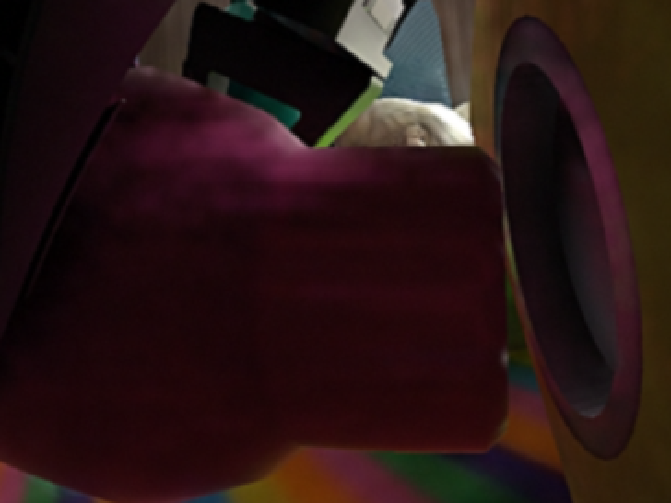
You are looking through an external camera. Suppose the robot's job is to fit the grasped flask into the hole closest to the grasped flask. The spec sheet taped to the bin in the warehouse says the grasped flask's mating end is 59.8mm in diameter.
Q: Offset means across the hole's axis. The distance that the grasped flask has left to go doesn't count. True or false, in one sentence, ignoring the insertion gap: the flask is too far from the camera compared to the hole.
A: True, it is too far from the camera.
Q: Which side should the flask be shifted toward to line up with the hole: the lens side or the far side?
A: the lens side
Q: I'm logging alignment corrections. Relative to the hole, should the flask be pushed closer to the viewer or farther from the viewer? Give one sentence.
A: It should be pushed closer to the viewer.
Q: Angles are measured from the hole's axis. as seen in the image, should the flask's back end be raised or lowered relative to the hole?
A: it should be lowered.
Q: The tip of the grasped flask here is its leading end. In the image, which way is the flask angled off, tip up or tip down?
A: Tip down
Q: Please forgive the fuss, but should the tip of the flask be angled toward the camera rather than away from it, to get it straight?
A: No
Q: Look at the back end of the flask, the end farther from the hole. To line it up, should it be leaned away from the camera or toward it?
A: Toward it
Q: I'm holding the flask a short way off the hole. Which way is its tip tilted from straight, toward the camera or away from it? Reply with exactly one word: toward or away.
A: toward
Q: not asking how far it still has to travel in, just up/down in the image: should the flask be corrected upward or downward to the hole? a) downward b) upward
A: b
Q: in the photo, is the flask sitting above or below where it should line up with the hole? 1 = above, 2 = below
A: 2
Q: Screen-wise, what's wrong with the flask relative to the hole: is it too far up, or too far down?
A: It's too far down on the screen.
